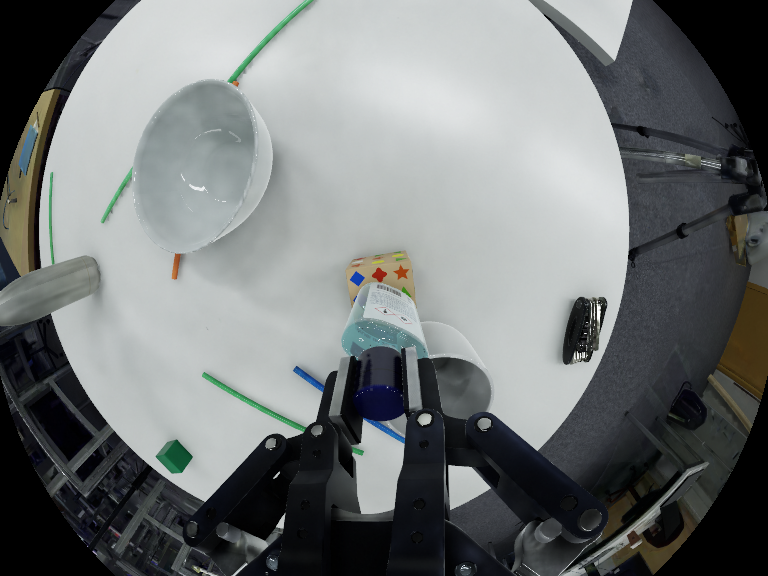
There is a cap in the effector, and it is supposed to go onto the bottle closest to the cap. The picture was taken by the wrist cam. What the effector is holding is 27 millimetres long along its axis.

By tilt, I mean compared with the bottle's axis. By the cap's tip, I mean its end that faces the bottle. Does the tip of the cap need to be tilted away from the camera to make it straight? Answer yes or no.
yes

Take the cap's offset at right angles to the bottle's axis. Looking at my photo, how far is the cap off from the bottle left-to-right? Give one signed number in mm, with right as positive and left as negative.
-2.1 mm
